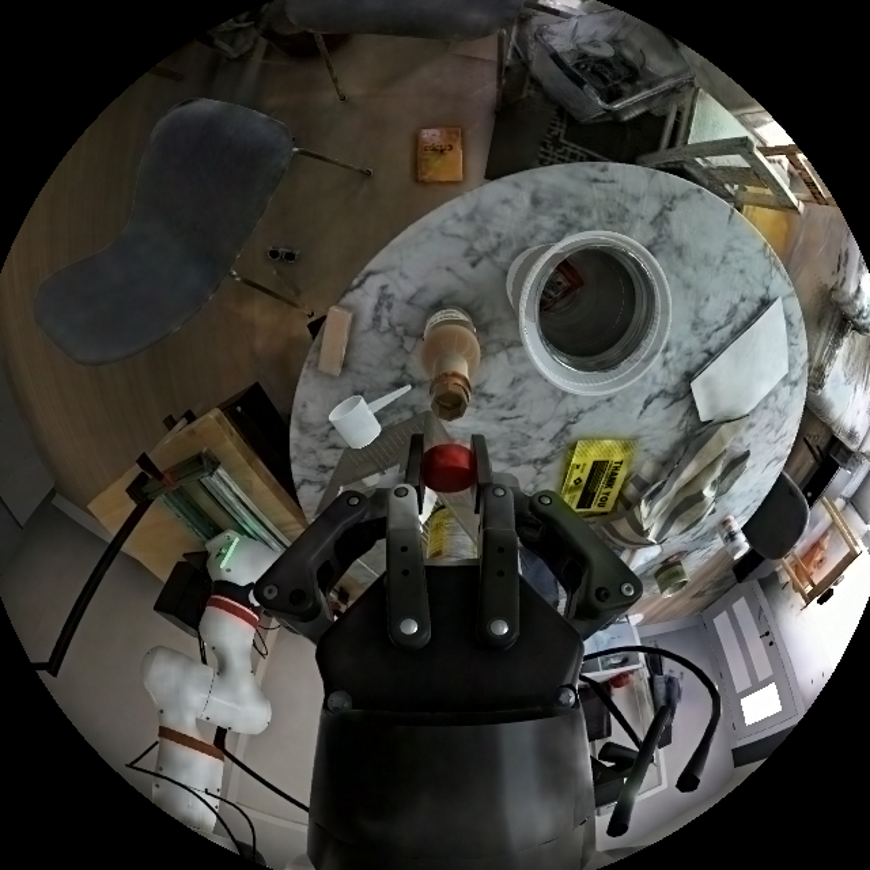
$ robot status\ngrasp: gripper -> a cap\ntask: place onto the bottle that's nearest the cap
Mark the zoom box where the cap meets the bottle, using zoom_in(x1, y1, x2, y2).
zoom_in(370, 370, 520, 520)
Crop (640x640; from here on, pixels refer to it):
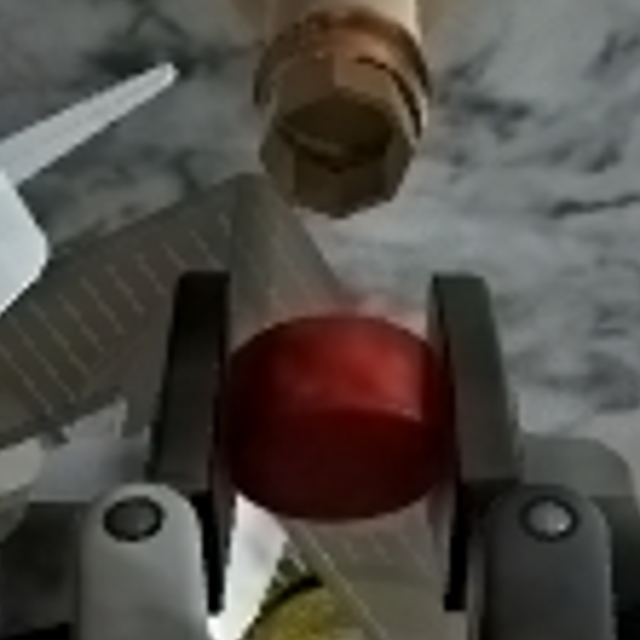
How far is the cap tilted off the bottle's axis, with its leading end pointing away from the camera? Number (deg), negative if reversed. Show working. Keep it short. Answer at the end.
If it were straight, the cap would be seen about 39° from end-on
It's seen about 53° from end-on
Its back end leans 53 - 39 = 14° further from the camera, so its leading end points nearer to the camera
Answer: -14
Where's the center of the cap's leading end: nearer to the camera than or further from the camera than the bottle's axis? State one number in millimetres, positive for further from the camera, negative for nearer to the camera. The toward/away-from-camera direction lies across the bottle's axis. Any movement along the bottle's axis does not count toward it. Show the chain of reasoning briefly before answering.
Leading end at (331, 379), bottle at (335, 153)
Gap along the axis ≈ 36.4 mm
Pushed straight on, it lands at (333, 212)
Its miss has a component of 58.6 px further from the camera
Scale that way ≈ 6.24 px/mm
Offset = 58.6 / 6.24 = 9.4 mm
Answer: 9.4
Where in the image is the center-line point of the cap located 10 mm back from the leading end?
(329, 449)
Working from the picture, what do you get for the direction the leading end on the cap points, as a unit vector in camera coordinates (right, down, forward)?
[0.04, -0.75, 0.66]
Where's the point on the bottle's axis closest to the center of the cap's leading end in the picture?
(334, 314)
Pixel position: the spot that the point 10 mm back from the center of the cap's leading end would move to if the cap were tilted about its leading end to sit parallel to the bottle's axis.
(330, 436)
